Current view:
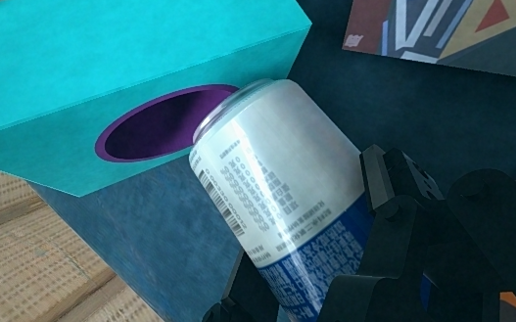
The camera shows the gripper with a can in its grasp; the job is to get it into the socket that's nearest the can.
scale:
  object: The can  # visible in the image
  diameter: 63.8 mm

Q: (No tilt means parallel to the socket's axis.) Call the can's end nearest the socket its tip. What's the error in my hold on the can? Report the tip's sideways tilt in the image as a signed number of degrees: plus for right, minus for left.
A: -12°

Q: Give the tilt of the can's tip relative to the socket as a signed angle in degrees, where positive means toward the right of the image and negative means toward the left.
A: -12°

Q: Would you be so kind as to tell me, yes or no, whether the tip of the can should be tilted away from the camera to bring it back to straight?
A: Yes

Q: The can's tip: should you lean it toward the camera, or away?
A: away

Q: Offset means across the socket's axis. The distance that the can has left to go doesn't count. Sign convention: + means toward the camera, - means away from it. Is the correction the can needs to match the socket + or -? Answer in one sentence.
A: The correction is -.

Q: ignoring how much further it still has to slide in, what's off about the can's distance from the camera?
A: it's too close

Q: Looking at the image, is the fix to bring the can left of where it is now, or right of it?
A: The fix is to bring it left.

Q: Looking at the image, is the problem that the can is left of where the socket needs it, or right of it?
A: It's right of it.

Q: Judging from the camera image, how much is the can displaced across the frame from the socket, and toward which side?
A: 29 mm toward the right
